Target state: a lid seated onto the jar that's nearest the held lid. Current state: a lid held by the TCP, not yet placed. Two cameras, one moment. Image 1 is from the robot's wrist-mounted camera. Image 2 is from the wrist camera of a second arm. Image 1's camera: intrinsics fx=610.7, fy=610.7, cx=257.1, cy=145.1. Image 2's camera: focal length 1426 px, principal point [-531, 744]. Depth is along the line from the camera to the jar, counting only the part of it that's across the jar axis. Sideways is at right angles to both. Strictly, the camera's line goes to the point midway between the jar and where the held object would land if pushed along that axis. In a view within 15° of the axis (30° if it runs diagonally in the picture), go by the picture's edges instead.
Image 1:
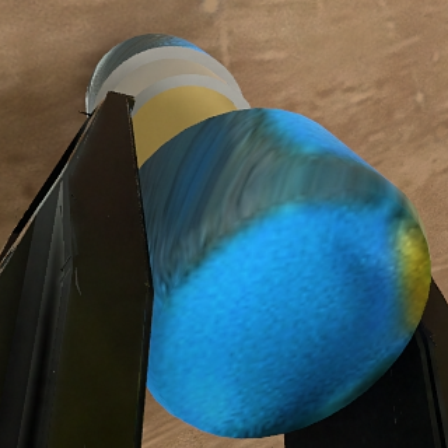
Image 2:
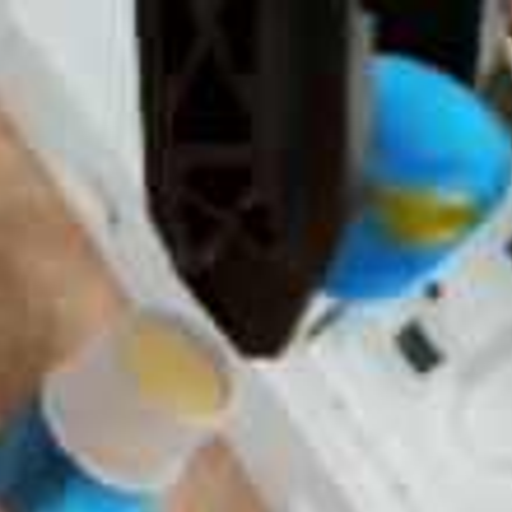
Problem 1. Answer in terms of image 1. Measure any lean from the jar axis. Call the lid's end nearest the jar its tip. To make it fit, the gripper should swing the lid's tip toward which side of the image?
Right
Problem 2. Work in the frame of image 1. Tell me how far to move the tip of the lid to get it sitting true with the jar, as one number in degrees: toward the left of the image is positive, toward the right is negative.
-4°
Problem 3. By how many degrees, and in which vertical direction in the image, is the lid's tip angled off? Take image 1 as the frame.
7° up
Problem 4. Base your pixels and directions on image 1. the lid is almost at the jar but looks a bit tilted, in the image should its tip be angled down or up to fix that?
its tip should be angled down.
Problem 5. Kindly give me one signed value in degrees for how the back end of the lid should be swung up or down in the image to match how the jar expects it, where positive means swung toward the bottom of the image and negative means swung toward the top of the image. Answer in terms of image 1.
-7°
